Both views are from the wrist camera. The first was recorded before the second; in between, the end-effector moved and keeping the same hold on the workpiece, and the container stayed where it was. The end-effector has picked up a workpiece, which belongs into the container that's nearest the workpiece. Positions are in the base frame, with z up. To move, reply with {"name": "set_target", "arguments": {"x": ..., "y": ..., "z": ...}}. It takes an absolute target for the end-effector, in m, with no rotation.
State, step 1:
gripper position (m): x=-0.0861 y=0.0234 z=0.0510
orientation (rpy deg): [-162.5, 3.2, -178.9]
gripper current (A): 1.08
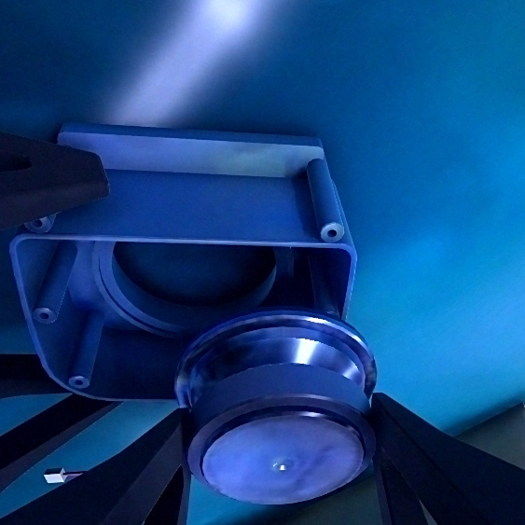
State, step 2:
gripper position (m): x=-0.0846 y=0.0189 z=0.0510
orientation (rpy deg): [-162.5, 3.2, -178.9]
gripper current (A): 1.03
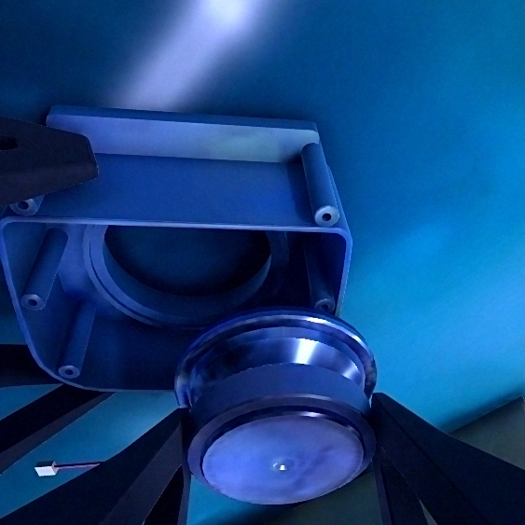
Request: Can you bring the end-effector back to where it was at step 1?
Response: {"name": "set_target", "arguments": {"x": -0.0861, "y": 0.0234, "z": 0.0510}}
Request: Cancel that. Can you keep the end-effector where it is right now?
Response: {"name": "set_target", "arguments": {"x": -0.0846, "y": 0.0189, "z": 0.0510}}
